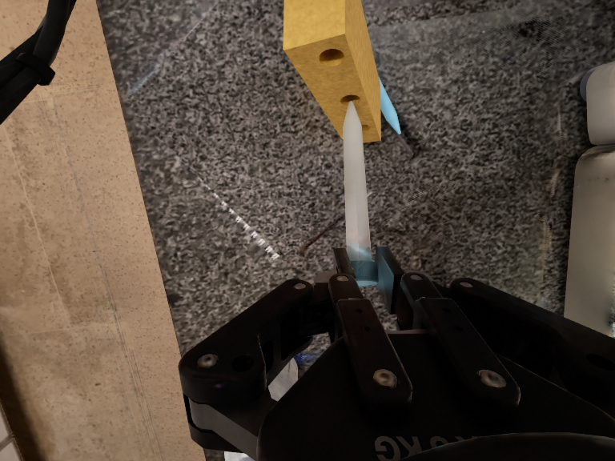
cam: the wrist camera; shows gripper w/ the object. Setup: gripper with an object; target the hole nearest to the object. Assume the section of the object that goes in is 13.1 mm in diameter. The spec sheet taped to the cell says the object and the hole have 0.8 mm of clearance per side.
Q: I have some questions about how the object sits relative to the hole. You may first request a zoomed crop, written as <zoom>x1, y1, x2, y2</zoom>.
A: <zoom>310, 60, 410, 160</zoom>
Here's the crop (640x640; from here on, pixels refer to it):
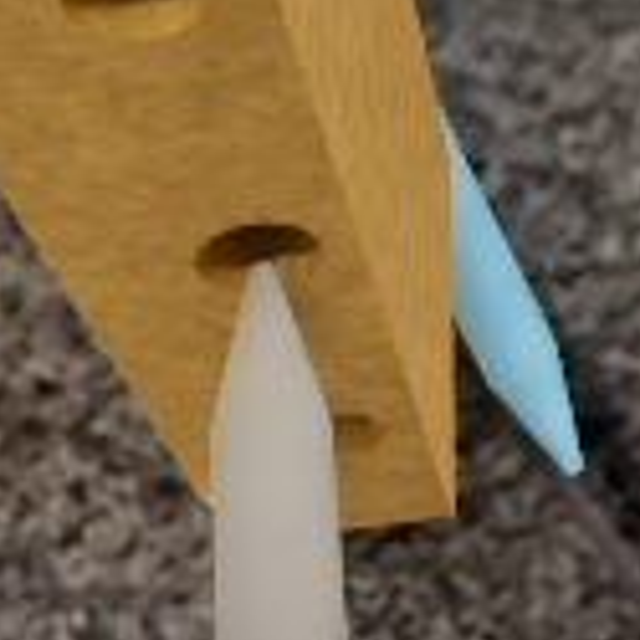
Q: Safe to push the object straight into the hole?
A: No. Swing the object's tail end 2° to the left and 15° further from the camera, pivoting on its leading end. Then push it straight in.
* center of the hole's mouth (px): [259, 259]
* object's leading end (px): [262, 272]
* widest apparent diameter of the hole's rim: 132 px
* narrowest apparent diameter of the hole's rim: 69 px
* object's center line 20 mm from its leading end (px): [269, 412]
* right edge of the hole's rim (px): [326, 254]
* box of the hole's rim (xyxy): [194, 223, 326, 292]
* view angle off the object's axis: 46°
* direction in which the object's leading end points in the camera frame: [0.01, -0.94, 0.35]
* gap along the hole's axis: 1.6 mm
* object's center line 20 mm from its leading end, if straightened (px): [262, 439]
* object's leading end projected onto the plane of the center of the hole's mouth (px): [262, 258]
